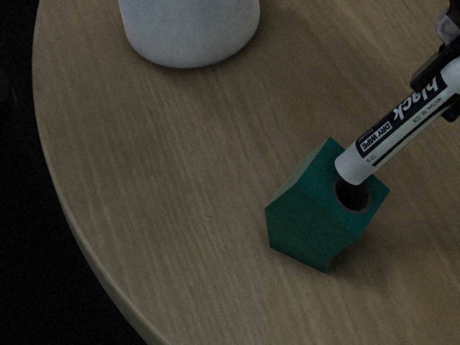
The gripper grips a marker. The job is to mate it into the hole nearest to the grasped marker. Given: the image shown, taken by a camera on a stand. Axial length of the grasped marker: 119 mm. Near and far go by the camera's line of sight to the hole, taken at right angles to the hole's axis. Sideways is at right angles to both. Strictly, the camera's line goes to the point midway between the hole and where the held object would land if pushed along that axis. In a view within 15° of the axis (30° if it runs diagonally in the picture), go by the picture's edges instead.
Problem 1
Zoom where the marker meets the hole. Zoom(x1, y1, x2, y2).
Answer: zoom(280, 70, 430, 220)
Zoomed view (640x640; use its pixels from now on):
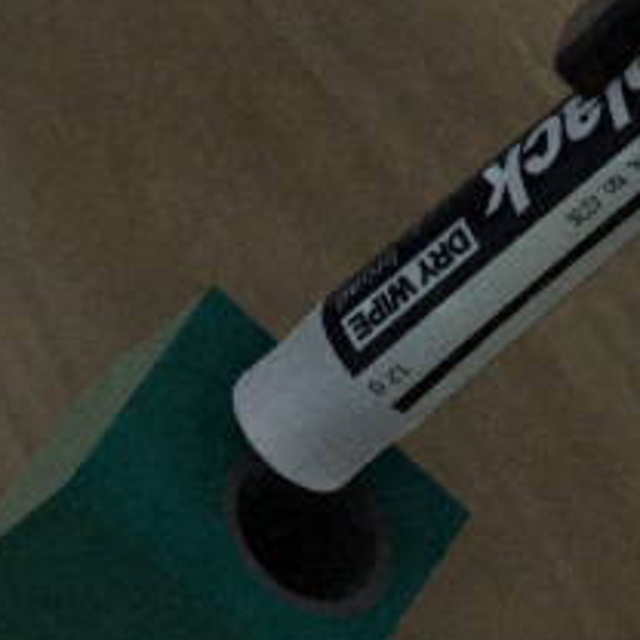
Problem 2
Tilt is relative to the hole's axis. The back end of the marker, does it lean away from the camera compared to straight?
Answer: Yes
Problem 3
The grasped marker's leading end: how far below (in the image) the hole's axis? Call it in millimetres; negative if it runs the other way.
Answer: -11.0
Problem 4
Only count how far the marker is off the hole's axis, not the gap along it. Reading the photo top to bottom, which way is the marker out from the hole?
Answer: Toward the top
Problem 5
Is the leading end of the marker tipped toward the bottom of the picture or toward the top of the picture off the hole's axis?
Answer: Down
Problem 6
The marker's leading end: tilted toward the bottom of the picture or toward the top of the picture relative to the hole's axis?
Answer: Down
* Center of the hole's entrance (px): [306, 529]
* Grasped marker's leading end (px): [288, 432]
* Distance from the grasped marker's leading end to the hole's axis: 11.4 mm
